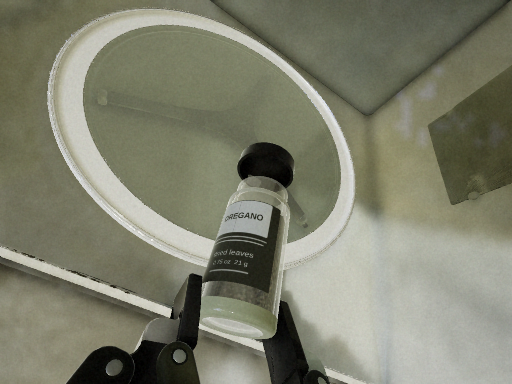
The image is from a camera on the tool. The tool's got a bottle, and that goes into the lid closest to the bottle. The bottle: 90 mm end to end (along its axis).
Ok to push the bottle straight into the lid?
No. Tilt the bottle's tail end 2° further from the camera, pivoting on its leading end. Move the bottle 2 mm to the left and 2 mm nearer to the camera. Then guide it straight in.
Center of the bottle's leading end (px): (262, 194)
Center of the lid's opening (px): (264, 173)
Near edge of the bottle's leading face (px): (267, 177)
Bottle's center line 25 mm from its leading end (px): (256, 221)
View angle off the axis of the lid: 47°
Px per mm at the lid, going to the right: 1.3
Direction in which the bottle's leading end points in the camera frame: [0.19, -0.74, 0.64]
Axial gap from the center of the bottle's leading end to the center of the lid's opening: 18 mm
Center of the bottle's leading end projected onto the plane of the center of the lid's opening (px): (267, 176)
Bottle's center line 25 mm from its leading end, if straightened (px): (255, 222)
